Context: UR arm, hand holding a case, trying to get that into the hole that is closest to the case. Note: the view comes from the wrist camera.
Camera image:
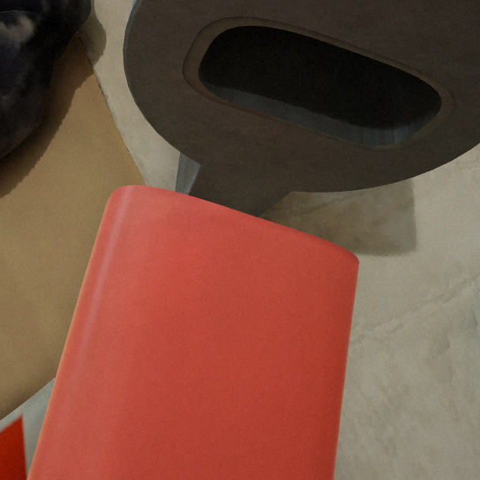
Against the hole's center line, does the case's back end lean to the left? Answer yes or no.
Yes

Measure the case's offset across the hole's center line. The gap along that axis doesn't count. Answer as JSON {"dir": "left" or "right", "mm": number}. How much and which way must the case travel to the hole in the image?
{"dir": "right", "mm": 13.6}

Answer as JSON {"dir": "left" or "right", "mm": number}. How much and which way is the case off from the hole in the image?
{"dir": "left", "mm": 13.6}

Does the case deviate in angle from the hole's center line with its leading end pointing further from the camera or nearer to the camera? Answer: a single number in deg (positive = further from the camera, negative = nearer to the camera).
1

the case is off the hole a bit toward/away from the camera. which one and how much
away, 5.8 mm

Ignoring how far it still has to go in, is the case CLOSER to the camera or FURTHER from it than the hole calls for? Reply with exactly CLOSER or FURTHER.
FURTHER

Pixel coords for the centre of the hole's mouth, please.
(322, 90)

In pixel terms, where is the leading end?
(235, 236)

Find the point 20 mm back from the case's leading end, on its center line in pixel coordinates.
(211, 356)

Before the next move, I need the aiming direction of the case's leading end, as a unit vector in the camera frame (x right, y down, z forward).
[0.17, -0.87, 0.46]

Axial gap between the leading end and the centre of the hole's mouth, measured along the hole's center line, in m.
0.0259 m

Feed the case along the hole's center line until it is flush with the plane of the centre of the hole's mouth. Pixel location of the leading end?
(244, 110)

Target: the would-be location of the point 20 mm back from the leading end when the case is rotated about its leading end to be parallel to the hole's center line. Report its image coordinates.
(225, 358)
